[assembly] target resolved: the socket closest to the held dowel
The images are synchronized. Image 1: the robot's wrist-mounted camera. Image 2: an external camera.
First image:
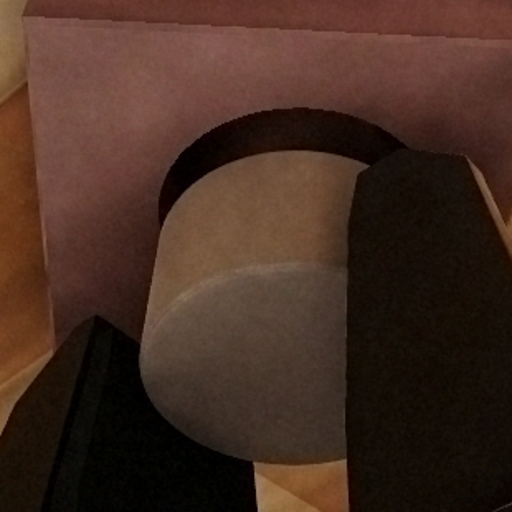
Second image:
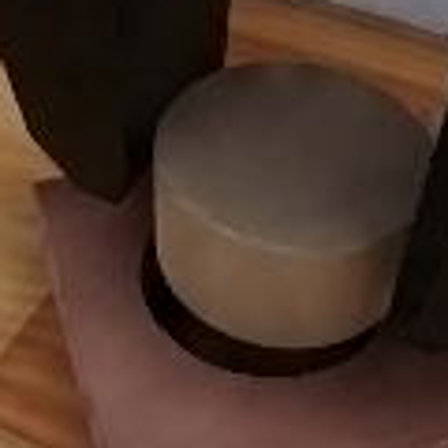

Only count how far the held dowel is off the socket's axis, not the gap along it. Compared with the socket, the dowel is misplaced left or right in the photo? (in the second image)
Right

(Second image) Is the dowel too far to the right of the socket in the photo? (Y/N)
Y

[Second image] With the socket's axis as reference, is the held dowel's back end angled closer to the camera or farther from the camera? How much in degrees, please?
Closer, 1 degree

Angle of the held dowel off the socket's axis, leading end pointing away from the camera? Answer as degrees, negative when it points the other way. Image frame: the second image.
1

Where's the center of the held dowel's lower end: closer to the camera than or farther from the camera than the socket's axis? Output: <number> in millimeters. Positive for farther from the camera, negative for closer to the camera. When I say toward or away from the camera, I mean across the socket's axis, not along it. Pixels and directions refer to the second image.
1

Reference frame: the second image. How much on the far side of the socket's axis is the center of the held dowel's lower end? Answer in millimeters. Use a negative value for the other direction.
1

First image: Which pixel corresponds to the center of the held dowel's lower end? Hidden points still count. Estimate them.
[297, 251]

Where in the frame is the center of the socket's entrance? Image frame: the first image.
[297, 215]

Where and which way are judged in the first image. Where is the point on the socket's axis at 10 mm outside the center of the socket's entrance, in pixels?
[297, 292]

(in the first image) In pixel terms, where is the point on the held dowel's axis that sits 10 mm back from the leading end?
[295, 333]

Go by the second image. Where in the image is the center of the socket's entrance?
[267, 270]

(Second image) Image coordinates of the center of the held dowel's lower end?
[283, 245]

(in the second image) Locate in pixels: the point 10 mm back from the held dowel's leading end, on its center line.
[294, 176]

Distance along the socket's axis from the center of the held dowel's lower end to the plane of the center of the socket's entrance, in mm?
3 mm

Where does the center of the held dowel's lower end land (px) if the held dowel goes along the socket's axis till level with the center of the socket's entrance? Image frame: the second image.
[280, 266]

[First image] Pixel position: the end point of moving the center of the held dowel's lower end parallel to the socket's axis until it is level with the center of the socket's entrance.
[297, 226]
